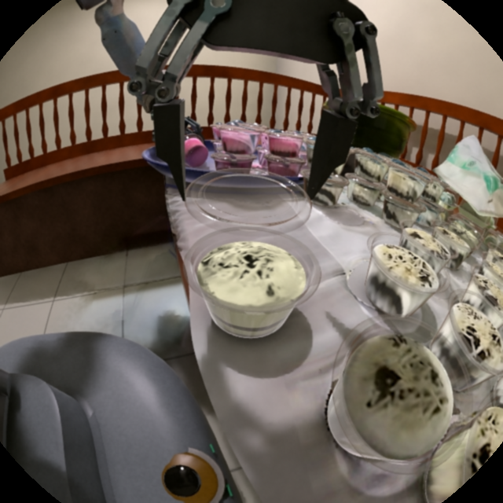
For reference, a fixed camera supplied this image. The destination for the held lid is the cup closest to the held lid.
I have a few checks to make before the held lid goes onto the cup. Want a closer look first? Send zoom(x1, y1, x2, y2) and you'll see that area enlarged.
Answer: zoom(120, 150, 350, 380)
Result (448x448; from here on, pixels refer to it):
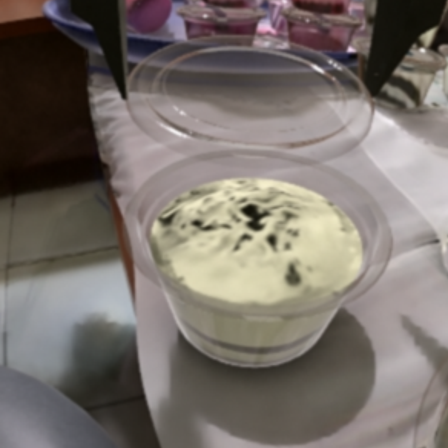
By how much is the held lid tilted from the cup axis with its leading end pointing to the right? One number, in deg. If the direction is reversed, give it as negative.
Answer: -2
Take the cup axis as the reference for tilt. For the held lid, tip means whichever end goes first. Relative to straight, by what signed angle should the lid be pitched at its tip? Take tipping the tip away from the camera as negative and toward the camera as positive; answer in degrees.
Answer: +9°
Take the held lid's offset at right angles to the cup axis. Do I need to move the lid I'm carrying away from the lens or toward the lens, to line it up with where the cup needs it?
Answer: I need to move it toward the lens.
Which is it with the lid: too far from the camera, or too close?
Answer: Too far from the camera, 31.4 mm.
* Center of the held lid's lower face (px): [250, 91]
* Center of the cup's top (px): [259, 212]
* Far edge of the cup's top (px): [262, 148]
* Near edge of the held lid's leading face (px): [241, 168]
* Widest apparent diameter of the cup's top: 271 px
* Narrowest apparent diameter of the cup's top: 168 px
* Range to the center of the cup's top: 12.4 cm
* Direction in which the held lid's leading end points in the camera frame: [-0.10, 0.73, 0.68]
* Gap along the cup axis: 25.5 mm
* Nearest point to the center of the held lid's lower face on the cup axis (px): [266, 133]
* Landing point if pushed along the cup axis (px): [246, 158]
